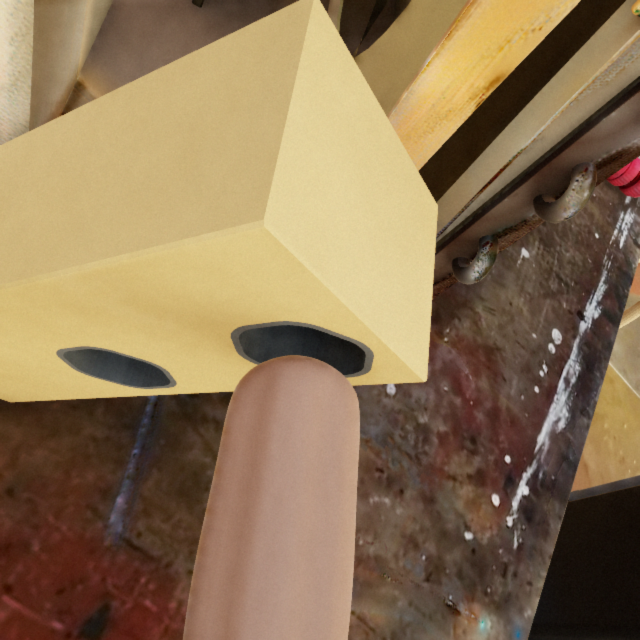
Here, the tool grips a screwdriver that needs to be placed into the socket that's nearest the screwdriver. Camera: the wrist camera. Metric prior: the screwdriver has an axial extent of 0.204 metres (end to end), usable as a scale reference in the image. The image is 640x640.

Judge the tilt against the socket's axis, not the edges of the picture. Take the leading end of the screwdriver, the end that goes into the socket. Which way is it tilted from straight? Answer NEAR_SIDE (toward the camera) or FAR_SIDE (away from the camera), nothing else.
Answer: FAR_SIDE
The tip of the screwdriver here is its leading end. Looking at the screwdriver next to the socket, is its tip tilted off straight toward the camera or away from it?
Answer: Its tip is tilted off away from the camera.
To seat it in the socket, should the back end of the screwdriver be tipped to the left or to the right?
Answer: left
